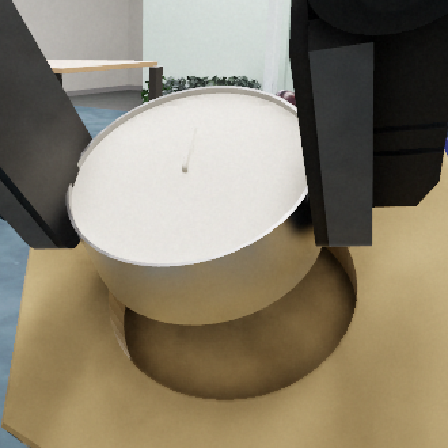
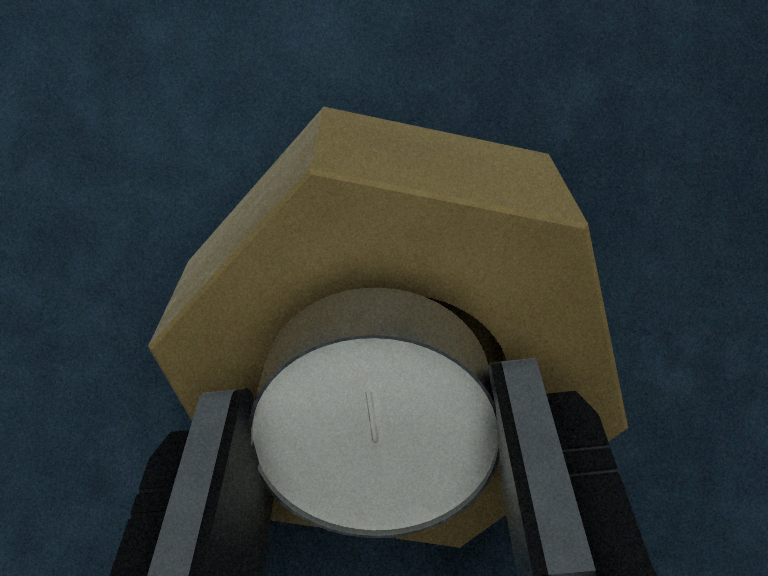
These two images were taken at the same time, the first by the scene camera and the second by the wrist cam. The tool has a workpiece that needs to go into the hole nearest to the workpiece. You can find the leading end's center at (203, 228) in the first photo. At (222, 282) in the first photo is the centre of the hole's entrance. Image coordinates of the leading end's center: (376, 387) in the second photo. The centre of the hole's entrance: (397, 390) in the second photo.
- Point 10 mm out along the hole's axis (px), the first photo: (211, 248)
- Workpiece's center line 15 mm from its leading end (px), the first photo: (182, 165)
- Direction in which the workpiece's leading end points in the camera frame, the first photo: [0.36, 0.66, 0.67]
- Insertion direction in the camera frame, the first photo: [0.37, 0.61, 0.71]
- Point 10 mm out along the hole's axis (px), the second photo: (398, 428)
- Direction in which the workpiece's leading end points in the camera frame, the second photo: [0.01, -0.45, 0.89]
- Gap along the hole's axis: 6 mm
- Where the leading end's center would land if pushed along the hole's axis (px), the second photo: (376, 363)
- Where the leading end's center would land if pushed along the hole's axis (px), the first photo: (210, 250)
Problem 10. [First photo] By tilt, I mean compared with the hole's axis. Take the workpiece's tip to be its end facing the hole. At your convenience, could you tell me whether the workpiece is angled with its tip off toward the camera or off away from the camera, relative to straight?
Toward
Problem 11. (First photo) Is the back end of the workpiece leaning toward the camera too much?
No
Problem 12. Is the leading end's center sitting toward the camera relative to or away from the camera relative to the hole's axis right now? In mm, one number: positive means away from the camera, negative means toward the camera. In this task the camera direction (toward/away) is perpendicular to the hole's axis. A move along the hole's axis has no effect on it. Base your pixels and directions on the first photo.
7
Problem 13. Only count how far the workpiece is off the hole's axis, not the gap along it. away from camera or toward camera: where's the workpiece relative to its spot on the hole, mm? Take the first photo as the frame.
away from camera, 7 mm
